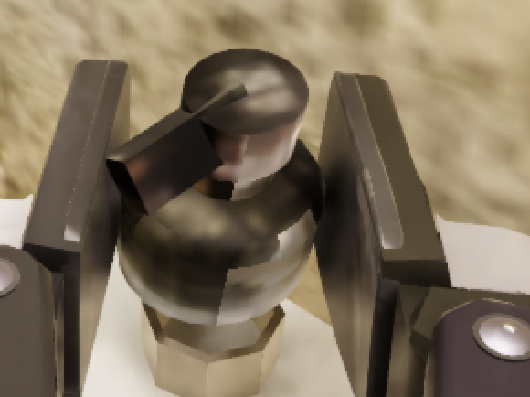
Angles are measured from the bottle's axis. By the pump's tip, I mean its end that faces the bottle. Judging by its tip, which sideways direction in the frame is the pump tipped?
Left
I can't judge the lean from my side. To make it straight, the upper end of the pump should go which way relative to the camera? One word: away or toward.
away
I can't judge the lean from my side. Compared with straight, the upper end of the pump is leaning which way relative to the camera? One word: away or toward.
toward
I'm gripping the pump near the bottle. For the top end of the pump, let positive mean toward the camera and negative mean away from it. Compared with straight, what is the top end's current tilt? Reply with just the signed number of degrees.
11
